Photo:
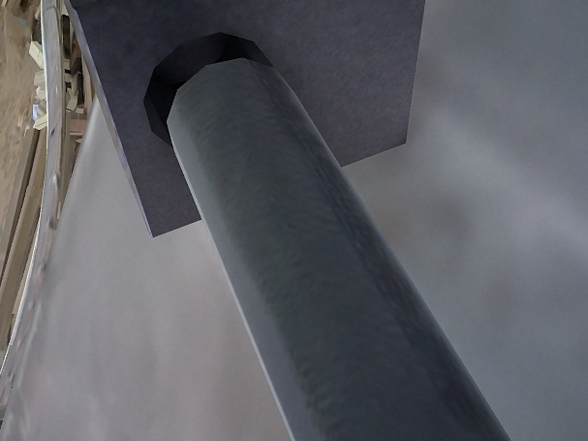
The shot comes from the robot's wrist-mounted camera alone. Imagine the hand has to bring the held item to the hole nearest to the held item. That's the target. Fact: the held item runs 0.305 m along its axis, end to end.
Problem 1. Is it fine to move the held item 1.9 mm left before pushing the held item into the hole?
No. Swing the held item's tail end 2° right and 5° away from the camera, pivoting on its leading end. Then make that move, and slide it straight in.
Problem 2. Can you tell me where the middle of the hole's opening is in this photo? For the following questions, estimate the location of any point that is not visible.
[212, 98]
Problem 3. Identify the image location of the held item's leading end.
[233, 120]
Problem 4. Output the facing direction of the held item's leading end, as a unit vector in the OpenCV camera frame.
[-0.35, -0.68, 0.65]
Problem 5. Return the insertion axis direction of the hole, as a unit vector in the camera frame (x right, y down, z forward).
[-0.41, -0.71, 0.58]
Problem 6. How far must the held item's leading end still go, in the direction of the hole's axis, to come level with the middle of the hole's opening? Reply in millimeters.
10.6 mm
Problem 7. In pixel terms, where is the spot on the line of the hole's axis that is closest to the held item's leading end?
[226, 123]
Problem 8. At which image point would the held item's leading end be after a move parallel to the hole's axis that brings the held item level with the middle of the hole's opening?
[219, 95]
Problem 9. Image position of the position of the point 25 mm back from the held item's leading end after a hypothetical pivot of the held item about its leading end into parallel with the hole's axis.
[272, 187]
